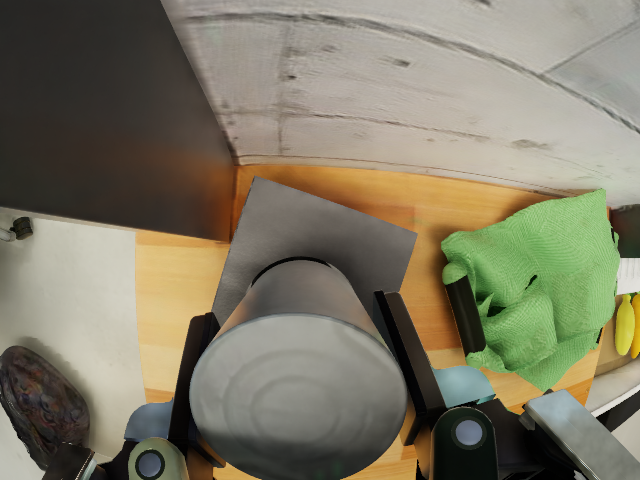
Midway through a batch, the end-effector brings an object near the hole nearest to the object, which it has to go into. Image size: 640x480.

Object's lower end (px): [301, 316]
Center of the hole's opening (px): [300, 314]
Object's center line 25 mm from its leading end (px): [300, 343]
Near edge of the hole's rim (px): [286, 258]
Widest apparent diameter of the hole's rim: 116 px
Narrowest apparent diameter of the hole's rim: 111 px
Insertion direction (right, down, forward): [-0.13, -0.02, 0.99]
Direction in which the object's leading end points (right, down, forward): [-0.04, -0.08, 1.00]
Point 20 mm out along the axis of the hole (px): [304, 330]
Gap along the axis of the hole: 3.5 mm
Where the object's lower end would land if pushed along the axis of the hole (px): [301, 314]

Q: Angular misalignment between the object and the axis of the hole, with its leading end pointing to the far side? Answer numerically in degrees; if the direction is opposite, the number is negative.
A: -2
